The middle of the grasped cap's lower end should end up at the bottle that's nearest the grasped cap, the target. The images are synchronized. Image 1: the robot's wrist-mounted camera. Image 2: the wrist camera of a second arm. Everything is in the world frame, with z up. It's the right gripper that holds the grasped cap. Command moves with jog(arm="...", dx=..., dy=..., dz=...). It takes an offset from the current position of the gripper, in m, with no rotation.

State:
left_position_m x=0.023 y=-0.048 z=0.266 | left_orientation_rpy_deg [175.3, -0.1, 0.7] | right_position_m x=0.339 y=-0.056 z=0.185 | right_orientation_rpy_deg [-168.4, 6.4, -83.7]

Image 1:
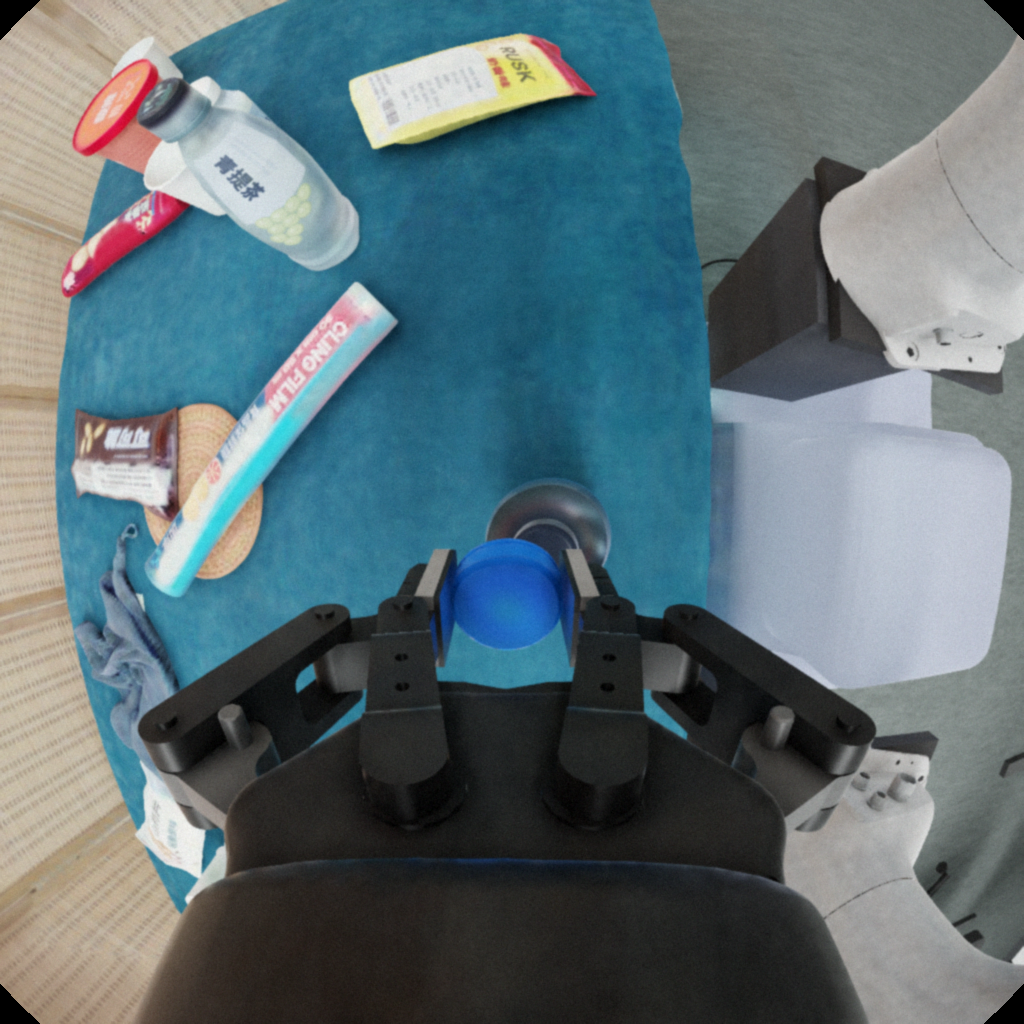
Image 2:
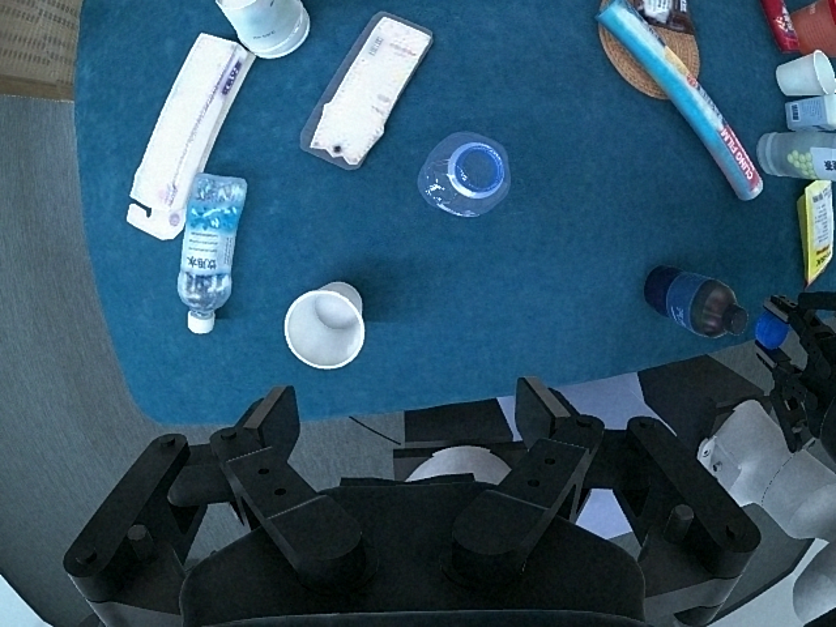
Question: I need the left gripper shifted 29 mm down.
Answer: jog(arm="left", dx=0.000, dy=0.000, dz=-0.029)
